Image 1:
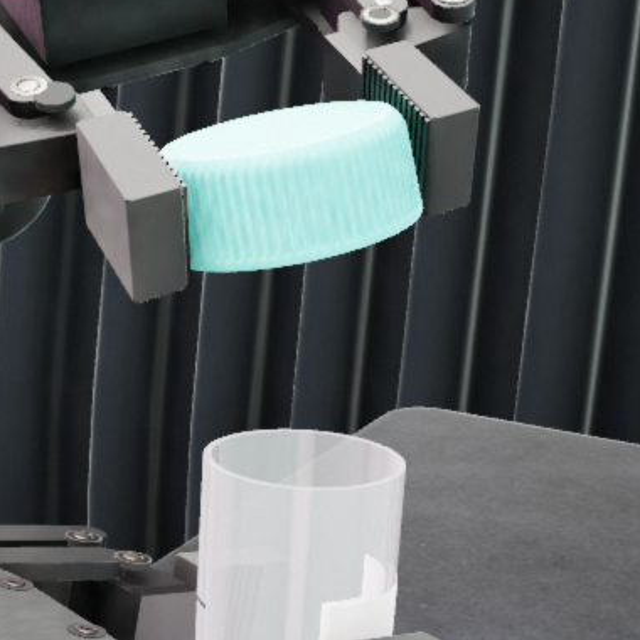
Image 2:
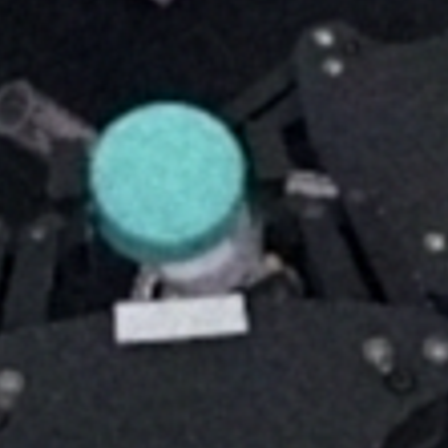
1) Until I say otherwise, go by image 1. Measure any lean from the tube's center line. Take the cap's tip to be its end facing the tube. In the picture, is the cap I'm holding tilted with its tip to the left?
No
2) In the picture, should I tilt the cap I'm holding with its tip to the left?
Yes
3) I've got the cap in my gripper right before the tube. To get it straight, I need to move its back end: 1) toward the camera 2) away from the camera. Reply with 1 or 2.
2
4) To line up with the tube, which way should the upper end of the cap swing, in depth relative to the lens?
Away from the lens
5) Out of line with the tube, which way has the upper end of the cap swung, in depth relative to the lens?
Toward the lens
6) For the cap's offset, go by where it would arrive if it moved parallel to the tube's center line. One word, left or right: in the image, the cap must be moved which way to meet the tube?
right
